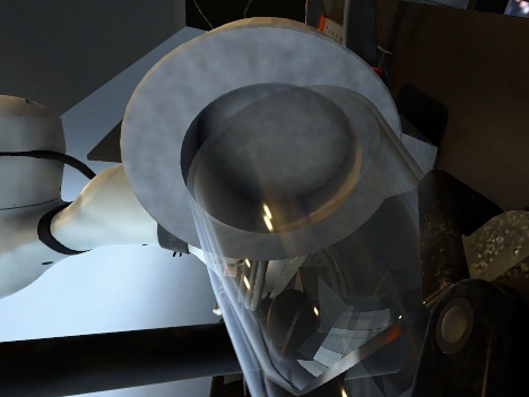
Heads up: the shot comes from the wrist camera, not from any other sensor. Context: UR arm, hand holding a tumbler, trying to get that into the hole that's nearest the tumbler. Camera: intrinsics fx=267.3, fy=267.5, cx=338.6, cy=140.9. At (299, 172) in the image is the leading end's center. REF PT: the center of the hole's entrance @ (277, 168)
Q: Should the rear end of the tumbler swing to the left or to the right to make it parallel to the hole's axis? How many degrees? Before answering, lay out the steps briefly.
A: Leading end at (299, 172)
50 mm back along its center line: (364, 303)
If it were straight, that would be at (316, 294)
The difference has a component of 54.4 px to the right
At about 3.96 px/mm, that's 54.4 / 3.96 = 13.7 mm
Its rear end leans asin(13.7 / 50) = 16° that way, so its leading end points to the left
=> left, 16°
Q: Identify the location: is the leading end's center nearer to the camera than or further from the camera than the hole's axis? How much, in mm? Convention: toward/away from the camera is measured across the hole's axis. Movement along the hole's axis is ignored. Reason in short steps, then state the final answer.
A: Leading end at (299, 172), hole at (277, 168)
Gap along the axis ≈ 16.4 mm
Pushed straight in, it lands at (297, 151)
Its miss has a component of 15.7 px nearer to the camera
Scale that way ≈ 1.92 px/mm
Offset = 15.7 / 1.92 = 8.2 mm
=> nearer, 8.2 mm
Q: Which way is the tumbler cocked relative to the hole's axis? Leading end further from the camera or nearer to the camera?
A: nearer
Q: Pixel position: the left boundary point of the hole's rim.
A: (182, 176)
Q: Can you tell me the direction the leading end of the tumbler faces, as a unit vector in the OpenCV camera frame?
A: [-0.45, -0.64, 0.62]
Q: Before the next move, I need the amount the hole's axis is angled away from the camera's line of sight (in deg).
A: 33°
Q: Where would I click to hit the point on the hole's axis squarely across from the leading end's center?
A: (277, 191)
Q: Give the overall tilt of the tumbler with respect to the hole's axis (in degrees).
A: 23°
